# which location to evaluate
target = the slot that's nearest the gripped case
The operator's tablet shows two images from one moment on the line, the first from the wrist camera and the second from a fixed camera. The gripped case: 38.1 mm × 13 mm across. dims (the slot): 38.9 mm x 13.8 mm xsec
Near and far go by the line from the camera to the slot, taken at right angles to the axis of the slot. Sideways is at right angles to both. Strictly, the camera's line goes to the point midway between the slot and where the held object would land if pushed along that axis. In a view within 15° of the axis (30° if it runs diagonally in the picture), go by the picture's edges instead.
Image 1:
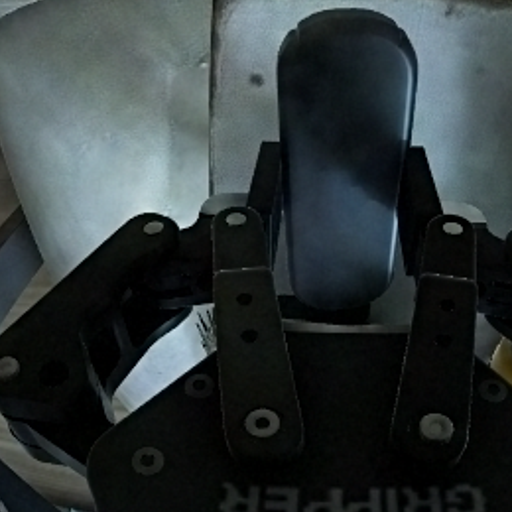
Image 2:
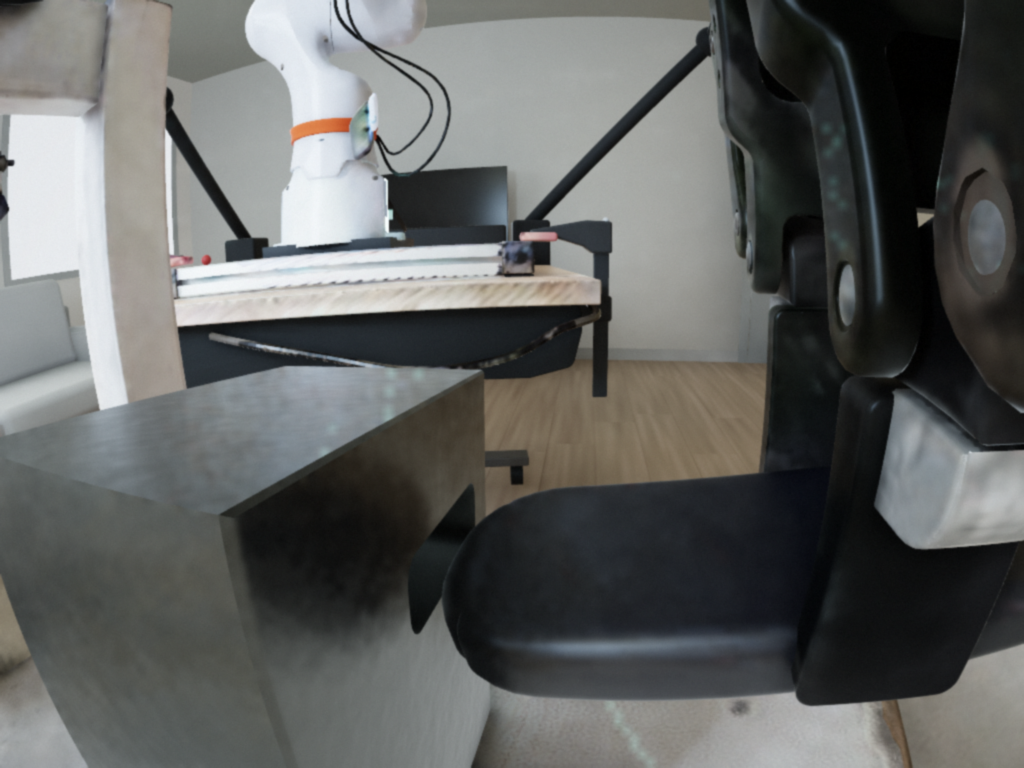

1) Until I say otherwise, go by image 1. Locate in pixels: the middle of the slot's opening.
[319, 308]

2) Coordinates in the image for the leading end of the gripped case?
[340, 299]

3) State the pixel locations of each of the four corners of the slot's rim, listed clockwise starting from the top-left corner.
[274, 293], [371, 298], [368, 323], [266, 317]

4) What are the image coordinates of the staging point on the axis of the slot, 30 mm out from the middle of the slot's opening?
[312, 247]

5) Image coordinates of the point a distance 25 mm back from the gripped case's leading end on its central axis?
[341, 255]

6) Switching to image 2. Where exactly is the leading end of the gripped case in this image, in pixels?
[458, 579]

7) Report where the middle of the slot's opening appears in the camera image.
[448, 549]

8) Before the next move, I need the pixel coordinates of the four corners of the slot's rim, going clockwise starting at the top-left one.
[474, 477], [475, 538], [413, 644], [405, 565]

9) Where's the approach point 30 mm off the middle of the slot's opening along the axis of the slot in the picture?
[621, 562]

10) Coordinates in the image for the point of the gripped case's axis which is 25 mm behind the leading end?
[614, 581]

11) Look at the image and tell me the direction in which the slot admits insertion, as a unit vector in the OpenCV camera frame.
[-0.98, -0.03, 0.18]

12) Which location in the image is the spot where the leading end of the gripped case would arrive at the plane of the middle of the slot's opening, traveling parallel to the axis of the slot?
[433, 576]

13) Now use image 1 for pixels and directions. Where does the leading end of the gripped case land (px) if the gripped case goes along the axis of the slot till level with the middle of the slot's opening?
[340, 307]

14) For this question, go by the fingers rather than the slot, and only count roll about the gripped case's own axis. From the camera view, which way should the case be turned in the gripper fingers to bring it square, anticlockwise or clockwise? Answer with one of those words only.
clockwise

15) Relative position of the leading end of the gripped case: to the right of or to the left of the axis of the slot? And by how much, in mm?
8.2 mm right

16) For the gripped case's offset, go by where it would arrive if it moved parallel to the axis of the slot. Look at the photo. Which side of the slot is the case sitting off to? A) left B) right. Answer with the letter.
B

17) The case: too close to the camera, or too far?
Too close

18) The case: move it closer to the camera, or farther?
Farther

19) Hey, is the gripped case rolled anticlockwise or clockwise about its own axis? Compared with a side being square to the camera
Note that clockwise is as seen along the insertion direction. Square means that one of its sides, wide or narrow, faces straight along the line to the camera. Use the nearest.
Anticlockwise

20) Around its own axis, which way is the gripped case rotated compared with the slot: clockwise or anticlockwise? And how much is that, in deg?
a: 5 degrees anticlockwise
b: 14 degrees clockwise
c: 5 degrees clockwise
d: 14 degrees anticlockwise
d

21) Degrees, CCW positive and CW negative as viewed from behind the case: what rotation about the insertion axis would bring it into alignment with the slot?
-14°

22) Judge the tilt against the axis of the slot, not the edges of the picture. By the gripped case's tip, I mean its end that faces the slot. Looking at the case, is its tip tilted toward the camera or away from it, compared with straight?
away

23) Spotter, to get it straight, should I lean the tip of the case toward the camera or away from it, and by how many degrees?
Toward the camera, 9°

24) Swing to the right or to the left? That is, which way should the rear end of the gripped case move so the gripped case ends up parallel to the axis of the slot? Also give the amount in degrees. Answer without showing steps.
4 degrees left

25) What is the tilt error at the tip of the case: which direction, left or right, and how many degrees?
Left, 4°

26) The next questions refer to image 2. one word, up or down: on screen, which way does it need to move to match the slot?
up

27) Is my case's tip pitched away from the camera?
Yes.

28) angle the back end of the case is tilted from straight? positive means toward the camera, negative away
+9°
